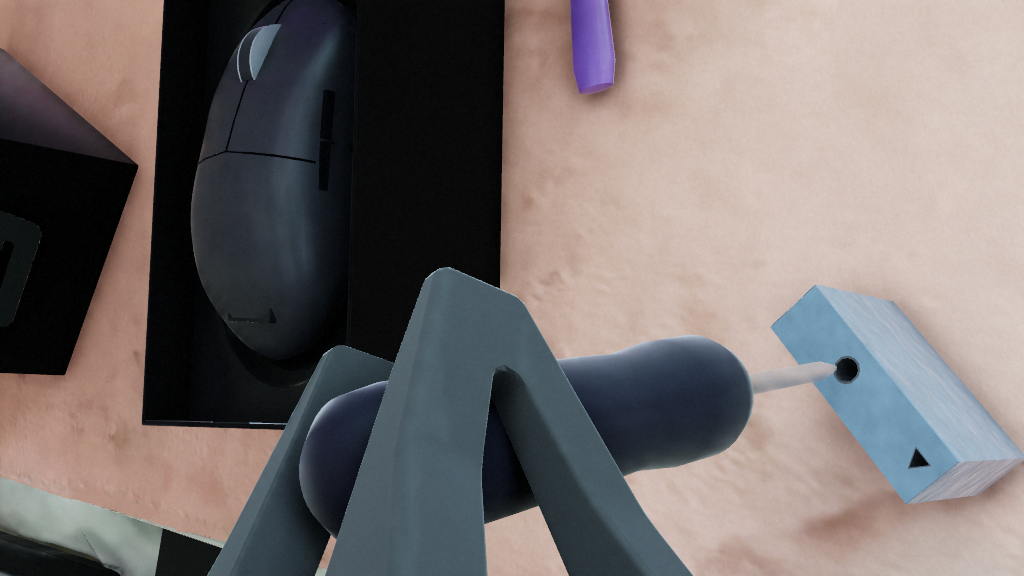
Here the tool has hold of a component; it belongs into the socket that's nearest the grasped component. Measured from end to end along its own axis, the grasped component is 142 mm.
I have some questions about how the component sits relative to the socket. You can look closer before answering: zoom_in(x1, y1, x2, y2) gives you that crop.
zoom_in(780, 260, 980, 460)
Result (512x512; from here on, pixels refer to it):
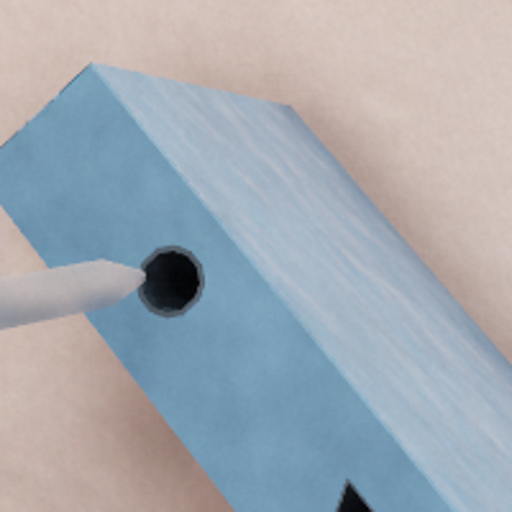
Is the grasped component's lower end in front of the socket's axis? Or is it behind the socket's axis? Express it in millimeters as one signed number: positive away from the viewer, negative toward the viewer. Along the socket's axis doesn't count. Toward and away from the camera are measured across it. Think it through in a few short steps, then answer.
Leading end at [139, 276], socket at [170, 281]
Gap along the axis ≈ 14.8 mm
Pushed straight in, it lands at [213, 283]
Its miss has a component of 43.5 px toward the viewer
Scale that way ≈ 11.01 px/mm
Offset = 43.5 / 11.01 = 4.0 mm
So: -4.0
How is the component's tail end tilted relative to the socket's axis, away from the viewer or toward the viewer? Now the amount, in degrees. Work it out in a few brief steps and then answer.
Leading end at [139, 276]
20 mm back along its center line: [34, 299]
If it were straight, that would be at [27, 265]
The difference has a component of 9.0 px toward the viewer
At about 11.91 px/mm, that's 9.0 / 11.91 = 0.8 mm
Its tail end leans asin(0.8 / 20) = 2° that way, so its leading end points away from the viewer
So: 2 degrees toward
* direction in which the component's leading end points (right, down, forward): [0.63, -0.03, 0.78]
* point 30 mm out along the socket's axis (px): [9, 266]
